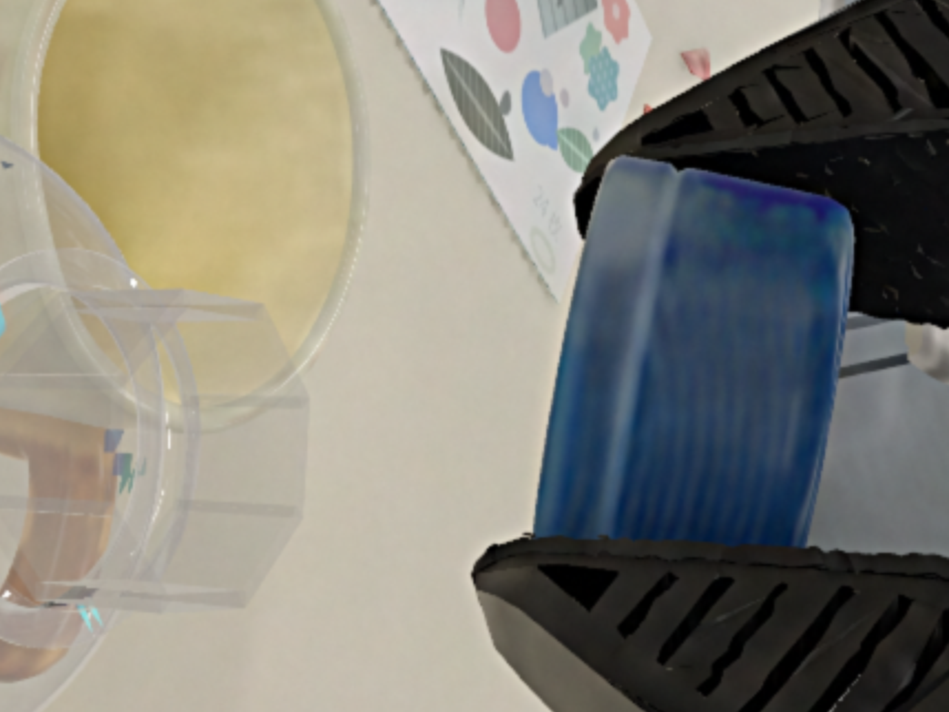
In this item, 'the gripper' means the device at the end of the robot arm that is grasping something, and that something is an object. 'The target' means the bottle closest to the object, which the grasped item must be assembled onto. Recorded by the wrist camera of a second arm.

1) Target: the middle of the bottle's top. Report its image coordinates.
(215, 451)

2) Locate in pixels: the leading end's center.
(575, 375)

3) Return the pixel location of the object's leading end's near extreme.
(553, 387)

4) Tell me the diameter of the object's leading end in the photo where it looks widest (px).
453

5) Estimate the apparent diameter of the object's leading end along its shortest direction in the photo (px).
34

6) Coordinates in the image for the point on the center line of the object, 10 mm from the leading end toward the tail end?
(718, 403)

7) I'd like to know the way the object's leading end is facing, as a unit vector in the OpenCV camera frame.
[-0.97, -0.17, 0.17]

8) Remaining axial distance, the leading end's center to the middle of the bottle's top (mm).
29 mm

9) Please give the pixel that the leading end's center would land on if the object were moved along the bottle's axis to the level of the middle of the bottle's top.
(242, 374)

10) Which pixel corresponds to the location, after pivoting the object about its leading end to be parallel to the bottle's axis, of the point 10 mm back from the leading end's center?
(709, 376)

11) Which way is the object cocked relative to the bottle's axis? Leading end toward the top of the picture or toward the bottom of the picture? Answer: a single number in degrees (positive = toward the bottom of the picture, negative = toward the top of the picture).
-10

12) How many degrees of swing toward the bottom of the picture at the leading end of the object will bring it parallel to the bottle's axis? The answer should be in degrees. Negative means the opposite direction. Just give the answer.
+10

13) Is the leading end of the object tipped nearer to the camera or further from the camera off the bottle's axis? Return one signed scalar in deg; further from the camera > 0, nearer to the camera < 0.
-23

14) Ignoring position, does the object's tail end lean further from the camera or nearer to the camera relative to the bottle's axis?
Further

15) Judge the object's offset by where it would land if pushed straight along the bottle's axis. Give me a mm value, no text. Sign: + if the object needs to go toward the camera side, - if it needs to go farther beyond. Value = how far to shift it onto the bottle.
3

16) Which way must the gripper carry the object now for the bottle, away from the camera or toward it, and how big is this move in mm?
Toward the camera, 3 mm.
